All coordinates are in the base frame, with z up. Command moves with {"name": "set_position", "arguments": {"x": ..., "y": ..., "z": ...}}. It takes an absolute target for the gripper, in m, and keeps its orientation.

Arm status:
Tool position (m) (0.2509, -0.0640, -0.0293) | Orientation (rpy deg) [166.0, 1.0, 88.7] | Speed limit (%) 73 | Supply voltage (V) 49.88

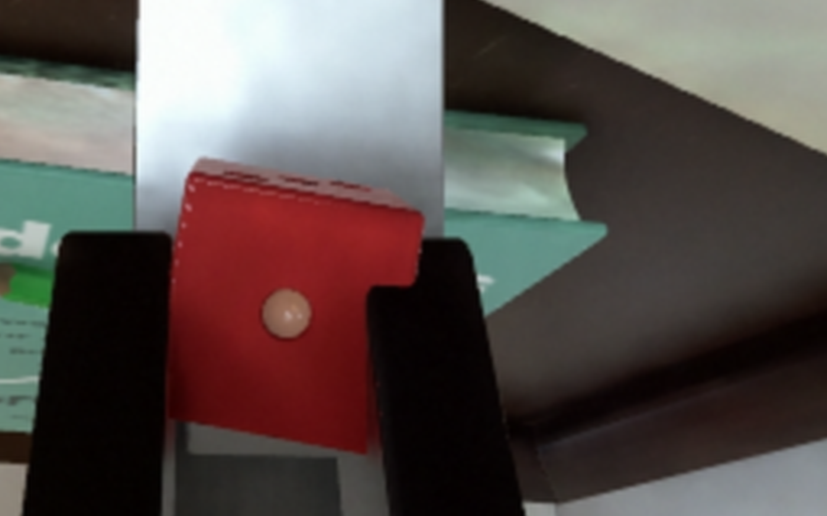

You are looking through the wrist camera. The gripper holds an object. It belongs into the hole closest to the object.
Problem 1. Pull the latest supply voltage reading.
49.88 V
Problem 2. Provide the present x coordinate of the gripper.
0.2509 m
